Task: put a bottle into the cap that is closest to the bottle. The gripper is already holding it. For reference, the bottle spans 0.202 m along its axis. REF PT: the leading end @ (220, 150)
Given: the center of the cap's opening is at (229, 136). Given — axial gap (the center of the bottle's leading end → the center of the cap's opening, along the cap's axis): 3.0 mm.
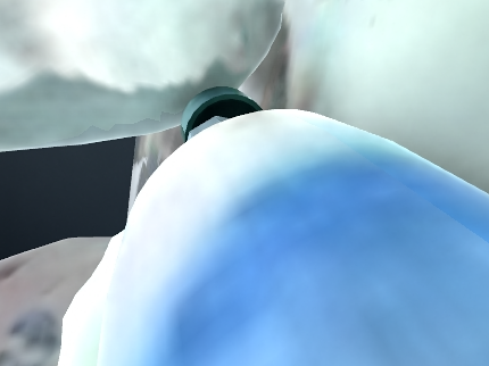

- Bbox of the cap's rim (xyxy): [189, 98, 265, 170]
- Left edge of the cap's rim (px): (189, 142)
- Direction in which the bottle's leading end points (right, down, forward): [-0.35, -0.40, 0.85]
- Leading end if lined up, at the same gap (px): (231, 139)
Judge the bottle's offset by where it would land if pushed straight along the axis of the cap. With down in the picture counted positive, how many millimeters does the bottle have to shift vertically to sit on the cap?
-4.2 mm
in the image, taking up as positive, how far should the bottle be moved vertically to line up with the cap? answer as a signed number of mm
+4.2 mm
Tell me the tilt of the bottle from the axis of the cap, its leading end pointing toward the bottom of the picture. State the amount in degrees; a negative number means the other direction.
-1
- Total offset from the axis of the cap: 0.61 cm
